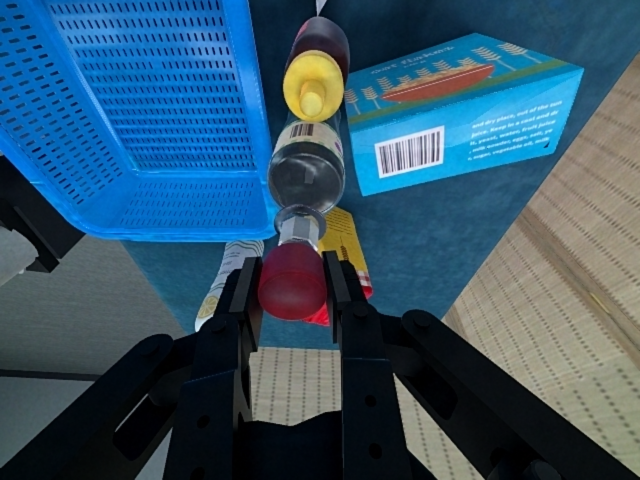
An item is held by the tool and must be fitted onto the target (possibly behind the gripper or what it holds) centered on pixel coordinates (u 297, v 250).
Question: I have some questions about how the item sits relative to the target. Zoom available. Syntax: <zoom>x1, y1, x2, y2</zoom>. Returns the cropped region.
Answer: <zoom>210, 180, 370, 340</zoom>
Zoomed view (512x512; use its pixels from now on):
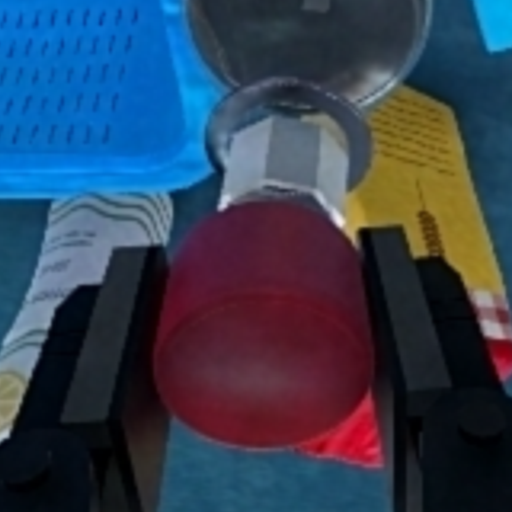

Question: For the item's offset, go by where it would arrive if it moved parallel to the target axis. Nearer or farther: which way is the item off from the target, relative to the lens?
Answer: Nearer
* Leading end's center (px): [267, 282]
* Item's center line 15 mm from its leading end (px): [265, 348]

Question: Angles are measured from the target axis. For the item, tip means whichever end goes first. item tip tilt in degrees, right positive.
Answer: -4

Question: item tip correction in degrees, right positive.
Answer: 4
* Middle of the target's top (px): [279, 226]

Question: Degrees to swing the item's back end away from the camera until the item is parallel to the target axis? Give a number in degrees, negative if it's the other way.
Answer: +14

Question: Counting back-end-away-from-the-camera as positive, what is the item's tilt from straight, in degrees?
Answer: -14 degrees
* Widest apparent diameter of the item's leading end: 194 px
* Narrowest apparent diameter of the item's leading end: 154 px
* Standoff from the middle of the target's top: 22.7 mm
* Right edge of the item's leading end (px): [361, 289]
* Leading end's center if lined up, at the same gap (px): [266, 328]
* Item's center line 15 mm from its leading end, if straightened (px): [256, 365]
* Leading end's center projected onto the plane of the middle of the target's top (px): [280, 180]
